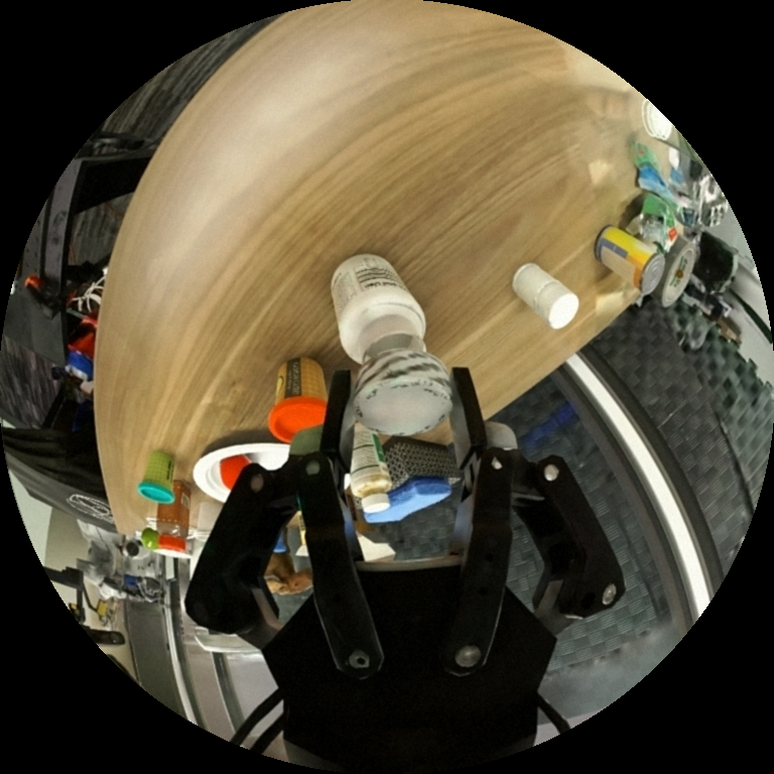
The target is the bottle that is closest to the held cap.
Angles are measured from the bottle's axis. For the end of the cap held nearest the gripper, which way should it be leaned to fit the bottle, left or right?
right

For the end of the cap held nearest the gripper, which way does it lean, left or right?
left

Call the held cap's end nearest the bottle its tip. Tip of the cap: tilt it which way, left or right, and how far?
14° to the left
